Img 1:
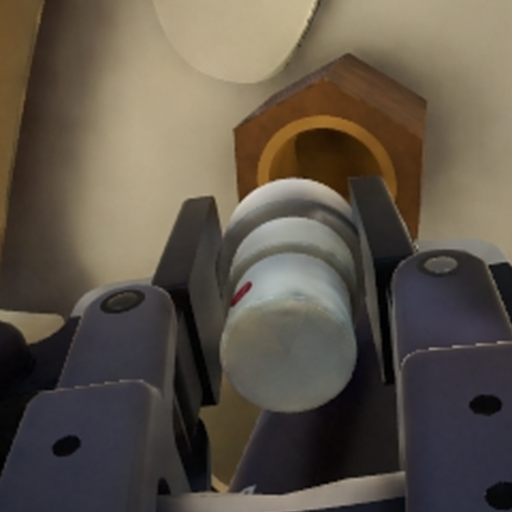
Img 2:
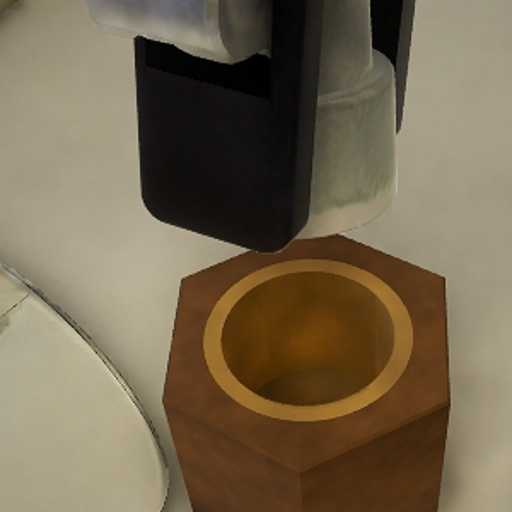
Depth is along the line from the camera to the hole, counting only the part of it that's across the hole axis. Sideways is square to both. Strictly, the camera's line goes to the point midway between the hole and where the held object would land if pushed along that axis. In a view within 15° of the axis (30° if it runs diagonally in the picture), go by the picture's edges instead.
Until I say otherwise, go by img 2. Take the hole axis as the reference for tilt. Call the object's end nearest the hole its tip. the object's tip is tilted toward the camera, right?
yes
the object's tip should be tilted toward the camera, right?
no
